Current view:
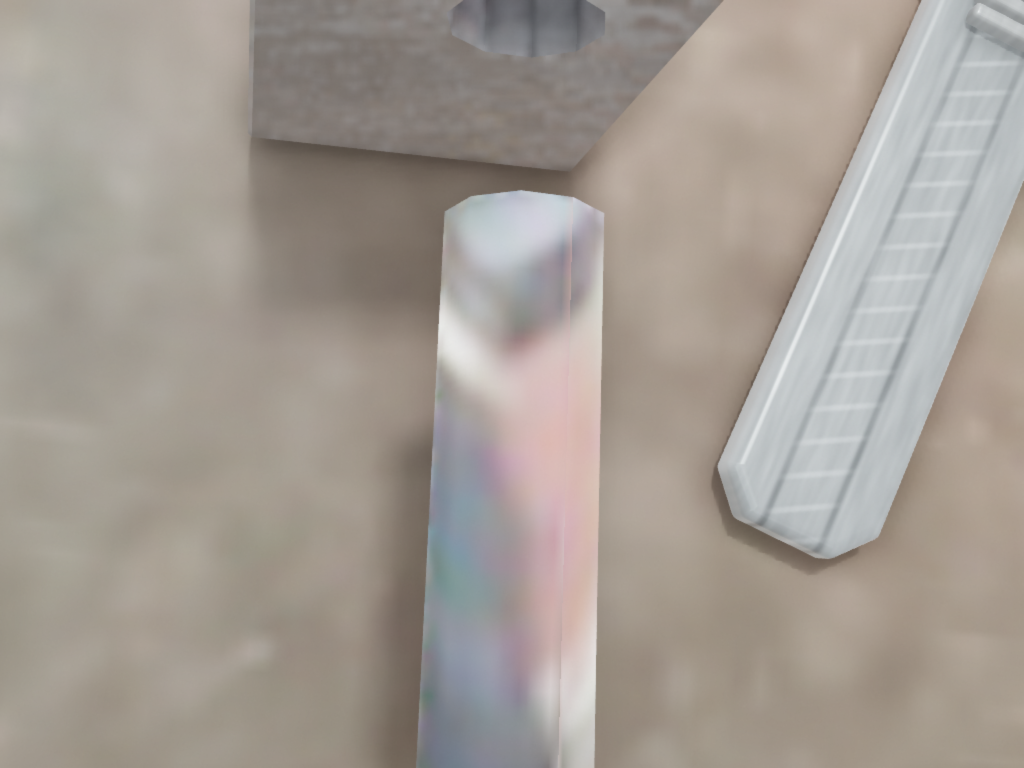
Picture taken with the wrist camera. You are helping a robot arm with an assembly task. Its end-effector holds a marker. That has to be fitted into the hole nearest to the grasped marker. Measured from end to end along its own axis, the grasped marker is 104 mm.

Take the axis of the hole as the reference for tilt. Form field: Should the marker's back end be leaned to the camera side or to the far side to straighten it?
The back end should be leaned 5° to the far side.
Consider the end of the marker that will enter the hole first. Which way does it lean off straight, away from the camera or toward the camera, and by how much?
Away from the camera, 5°
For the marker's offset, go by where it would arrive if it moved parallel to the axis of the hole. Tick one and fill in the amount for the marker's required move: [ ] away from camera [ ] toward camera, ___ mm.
Away from camera, 3.3 mm
